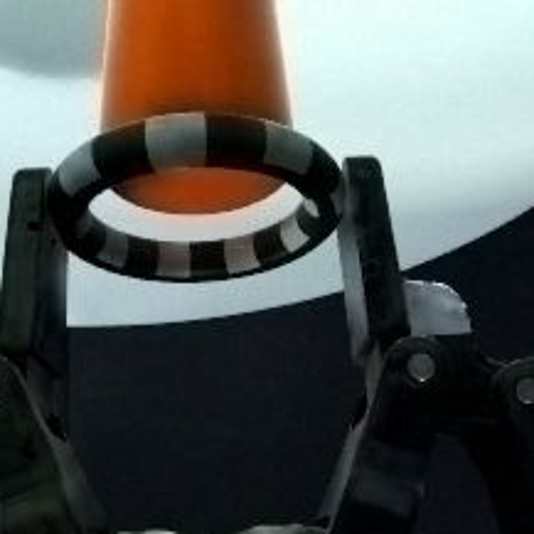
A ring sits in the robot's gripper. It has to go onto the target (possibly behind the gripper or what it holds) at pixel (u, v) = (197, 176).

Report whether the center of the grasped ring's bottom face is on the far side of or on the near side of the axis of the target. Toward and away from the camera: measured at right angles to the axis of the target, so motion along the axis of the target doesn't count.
Far side
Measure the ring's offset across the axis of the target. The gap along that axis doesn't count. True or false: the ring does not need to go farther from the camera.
True
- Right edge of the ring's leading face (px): x=335, y=182
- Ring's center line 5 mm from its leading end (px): x=196, y=211
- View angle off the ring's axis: 61°
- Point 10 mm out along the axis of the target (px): x=199, y=221
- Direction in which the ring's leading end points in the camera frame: [-0.09, -0.84, 0.54]
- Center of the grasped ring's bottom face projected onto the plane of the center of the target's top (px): x=194, y=184
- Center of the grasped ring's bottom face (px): x=195, y=189
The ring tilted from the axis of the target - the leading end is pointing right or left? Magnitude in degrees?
0°
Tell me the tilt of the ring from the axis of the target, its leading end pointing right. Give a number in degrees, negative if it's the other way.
0
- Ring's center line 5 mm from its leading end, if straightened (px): x=196, y=211
